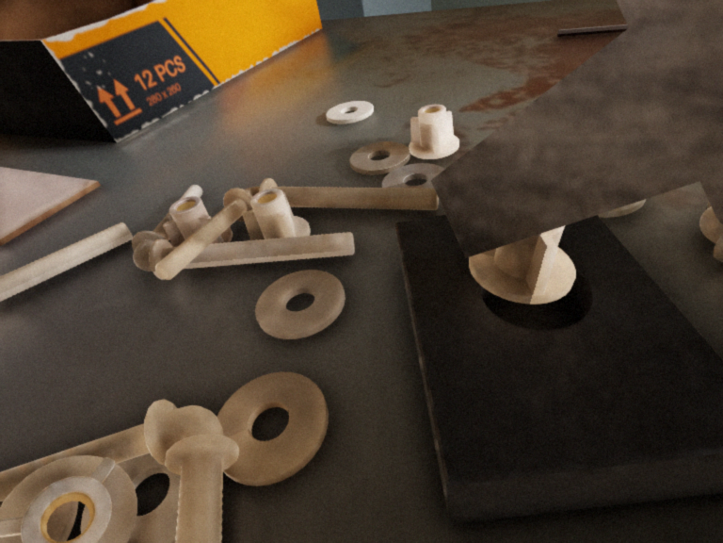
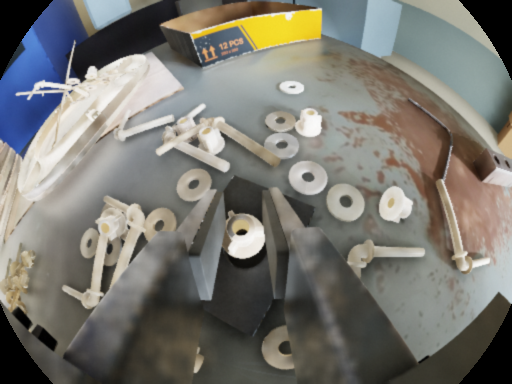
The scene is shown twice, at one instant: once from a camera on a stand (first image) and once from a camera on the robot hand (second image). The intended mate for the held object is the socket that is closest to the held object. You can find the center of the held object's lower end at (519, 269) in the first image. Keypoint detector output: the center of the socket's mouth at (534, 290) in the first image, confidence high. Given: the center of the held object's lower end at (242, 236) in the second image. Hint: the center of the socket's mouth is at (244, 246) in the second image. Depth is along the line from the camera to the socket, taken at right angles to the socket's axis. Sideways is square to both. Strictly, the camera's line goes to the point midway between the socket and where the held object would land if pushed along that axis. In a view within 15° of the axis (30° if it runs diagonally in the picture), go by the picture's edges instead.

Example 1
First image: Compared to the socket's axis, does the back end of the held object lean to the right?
Yes
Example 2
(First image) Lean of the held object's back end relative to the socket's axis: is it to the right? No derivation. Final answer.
Yes
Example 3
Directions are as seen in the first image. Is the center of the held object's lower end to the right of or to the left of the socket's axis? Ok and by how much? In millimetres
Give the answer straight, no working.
Left, 3.9 mm
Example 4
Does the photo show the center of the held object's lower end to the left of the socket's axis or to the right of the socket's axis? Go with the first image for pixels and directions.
Left
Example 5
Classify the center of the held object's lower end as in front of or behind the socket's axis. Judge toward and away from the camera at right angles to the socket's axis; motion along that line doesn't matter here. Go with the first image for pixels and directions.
Behind
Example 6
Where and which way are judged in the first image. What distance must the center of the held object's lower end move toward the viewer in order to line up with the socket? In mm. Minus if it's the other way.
+2.3
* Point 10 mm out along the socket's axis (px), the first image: (539, 258)
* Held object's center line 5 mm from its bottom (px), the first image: (524, 253)
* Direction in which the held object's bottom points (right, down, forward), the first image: [0.02, 0.75, 0.66]
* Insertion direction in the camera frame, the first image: [0.17, 0.75, 0.64]
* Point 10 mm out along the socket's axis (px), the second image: (241, 241)
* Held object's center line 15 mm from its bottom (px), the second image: (241, 229)
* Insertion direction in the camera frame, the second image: [0.10, 0.49, 0.86]
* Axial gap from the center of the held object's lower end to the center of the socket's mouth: 4.1 mm
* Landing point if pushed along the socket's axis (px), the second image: (243, 238)
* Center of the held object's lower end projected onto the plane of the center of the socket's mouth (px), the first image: (518, 282)
